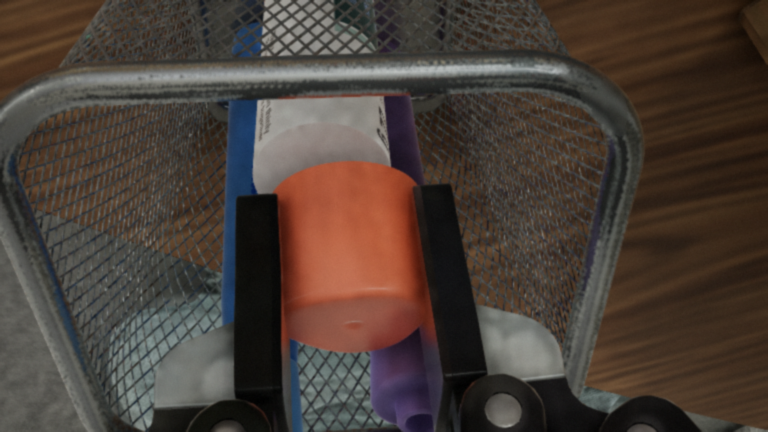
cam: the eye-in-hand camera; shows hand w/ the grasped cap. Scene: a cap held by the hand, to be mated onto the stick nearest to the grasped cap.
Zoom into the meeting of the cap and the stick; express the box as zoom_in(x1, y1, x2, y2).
zoom_in(200, 70, 500, 370)
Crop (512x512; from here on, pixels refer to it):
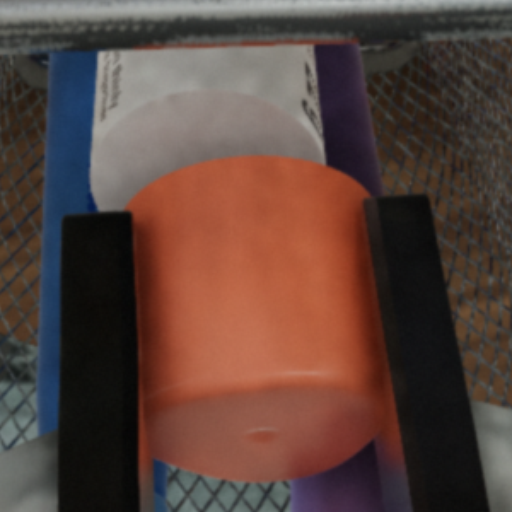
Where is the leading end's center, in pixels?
(248, 225)
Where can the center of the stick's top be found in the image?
(208, 182)
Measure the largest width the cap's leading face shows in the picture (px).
260
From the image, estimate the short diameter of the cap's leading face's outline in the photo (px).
132
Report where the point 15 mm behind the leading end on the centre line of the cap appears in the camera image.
(256, 350)
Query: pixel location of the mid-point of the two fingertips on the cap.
(249, 259)
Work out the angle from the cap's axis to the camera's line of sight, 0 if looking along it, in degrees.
59
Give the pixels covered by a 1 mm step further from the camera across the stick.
6.7
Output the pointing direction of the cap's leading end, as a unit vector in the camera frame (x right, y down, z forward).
[-0.08, -0.87, 0.49]
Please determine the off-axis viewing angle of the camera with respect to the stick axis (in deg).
42
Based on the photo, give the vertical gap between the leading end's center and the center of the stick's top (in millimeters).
7.4
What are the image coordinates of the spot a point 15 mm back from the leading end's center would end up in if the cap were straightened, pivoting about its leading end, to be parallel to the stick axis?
(253, 328)
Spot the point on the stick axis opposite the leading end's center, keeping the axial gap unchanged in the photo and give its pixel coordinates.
(209, 228)
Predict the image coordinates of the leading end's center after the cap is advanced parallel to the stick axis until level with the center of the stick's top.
(246, 180)
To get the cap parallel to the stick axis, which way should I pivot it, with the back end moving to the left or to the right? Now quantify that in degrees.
1° left
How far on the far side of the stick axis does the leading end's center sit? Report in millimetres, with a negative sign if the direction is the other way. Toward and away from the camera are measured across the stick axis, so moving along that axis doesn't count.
-0.2
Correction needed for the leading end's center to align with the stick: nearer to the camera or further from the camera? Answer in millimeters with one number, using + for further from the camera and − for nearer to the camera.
+0.2
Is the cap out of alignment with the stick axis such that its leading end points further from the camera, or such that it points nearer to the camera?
nearer
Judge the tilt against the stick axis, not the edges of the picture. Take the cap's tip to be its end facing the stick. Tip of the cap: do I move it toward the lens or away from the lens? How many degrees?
Away from the lens, 16°
